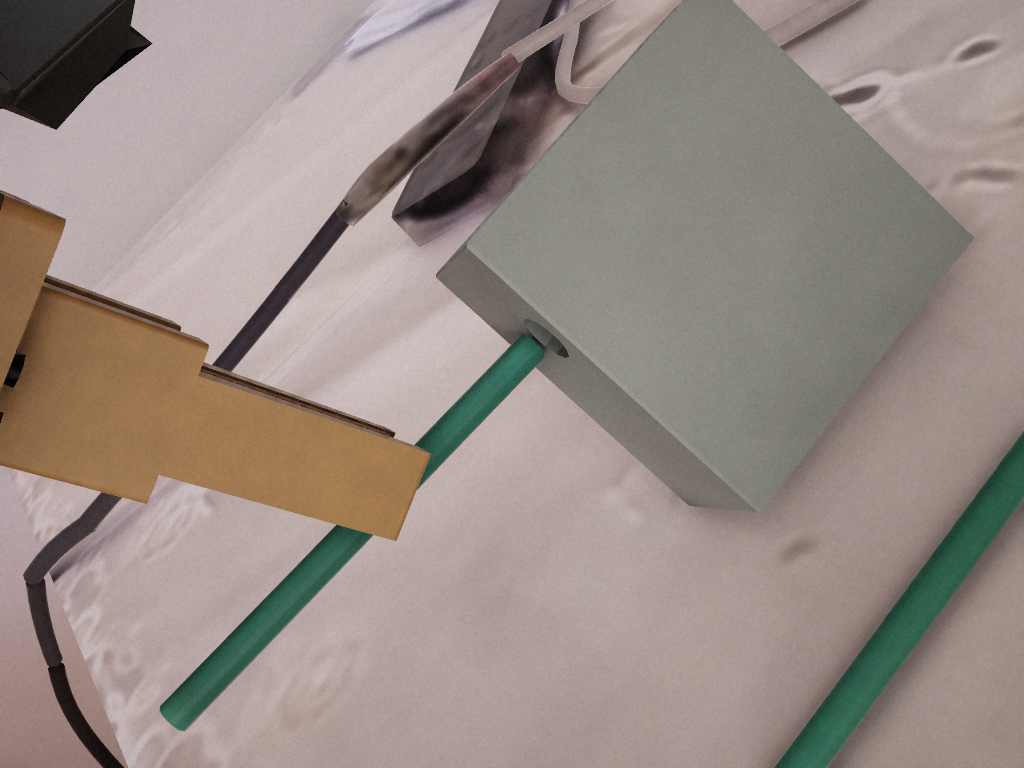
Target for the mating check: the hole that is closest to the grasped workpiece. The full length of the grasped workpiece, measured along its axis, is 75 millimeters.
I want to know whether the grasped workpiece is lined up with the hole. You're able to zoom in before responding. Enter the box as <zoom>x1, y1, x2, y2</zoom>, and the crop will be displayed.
<zoom>360, 270, 600, 510</zoom>
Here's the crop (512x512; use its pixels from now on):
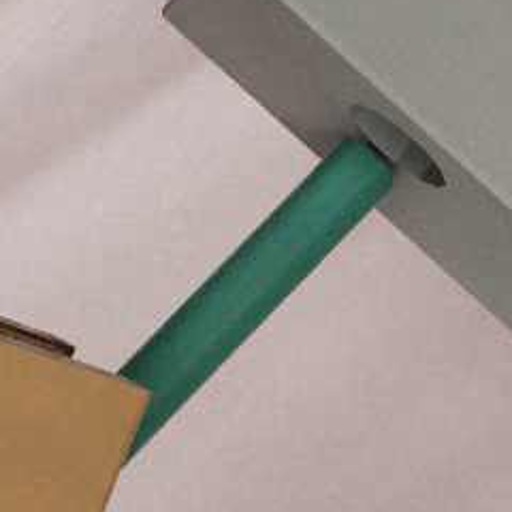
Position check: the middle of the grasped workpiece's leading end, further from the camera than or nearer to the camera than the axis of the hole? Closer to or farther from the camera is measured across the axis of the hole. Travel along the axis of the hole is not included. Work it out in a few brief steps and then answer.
Leading end at (371, 159), hole at (397, 145)
Gap along the axis ≈ 0.4 mm
Pushed straight in, it lands at (374, 155)
Its miss has a component of 22.1 px further from the camera
Scale that way ≈ 3.38 px/mm
Offset = 22.1 / 3.38 = 6.5 mm
Final answer: further
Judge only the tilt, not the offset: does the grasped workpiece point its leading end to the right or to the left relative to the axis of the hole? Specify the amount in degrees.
3° right
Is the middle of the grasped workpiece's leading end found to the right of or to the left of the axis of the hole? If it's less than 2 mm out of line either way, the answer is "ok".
ok
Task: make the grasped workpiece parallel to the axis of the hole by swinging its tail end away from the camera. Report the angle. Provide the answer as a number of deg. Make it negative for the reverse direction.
1
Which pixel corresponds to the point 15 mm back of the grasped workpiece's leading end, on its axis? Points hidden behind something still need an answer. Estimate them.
(227, 308)
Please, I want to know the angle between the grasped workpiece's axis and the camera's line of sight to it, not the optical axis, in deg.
75
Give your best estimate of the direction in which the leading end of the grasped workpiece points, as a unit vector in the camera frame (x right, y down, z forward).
[0.68, -0.70, 0.22]
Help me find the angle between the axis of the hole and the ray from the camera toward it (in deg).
76
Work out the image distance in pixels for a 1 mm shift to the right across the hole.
14.5
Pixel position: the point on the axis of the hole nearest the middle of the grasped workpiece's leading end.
(393, 150)
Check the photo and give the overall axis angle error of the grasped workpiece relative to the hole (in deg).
4
